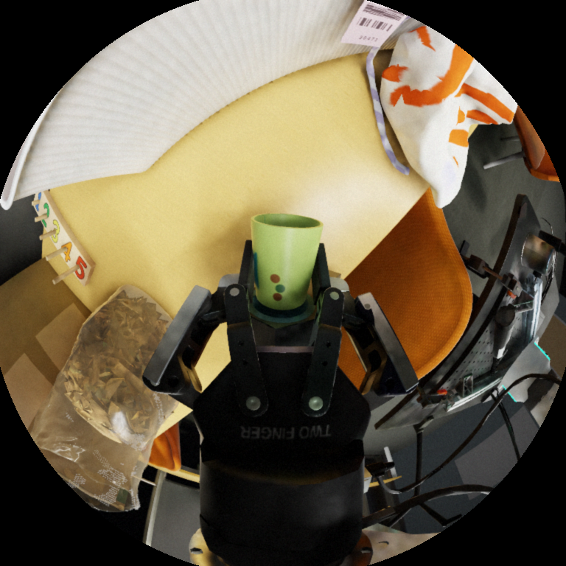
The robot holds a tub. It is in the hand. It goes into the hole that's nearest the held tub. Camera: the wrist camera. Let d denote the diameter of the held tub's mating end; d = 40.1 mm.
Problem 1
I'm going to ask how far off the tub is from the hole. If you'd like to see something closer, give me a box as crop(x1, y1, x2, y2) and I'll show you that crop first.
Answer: crop(200, 210, 370, 380)
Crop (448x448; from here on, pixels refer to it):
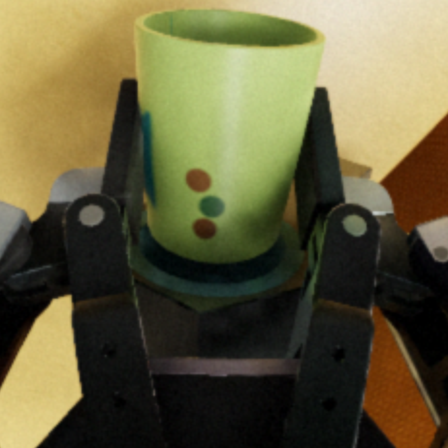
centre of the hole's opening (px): (212, 240)
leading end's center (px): (213, 226)
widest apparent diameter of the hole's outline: 148 px
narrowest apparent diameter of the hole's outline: 77 px
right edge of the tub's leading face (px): (278, 231)
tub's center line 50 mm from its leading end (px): (228, 47)
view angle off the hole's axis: 59 deg
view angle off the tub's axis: 57 deg
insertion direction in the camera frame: [-0.07, 0.90, 0.44]
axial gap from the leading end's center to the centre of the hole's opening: 0.3 cm
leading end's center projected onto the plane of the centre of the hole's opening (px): (212, 236)
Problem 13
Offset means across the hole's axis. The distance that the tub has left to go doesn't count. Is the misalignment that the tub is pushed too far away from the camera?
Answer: Yes
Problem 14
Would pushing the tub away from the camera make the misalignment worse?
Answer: Yes
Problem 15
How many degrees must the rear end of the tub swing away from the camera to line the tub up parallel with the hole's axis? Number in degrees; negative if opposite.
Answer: 3
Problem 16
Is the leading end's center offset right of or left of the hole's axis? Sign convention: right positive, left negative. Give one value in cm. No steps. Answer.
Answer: 0.0
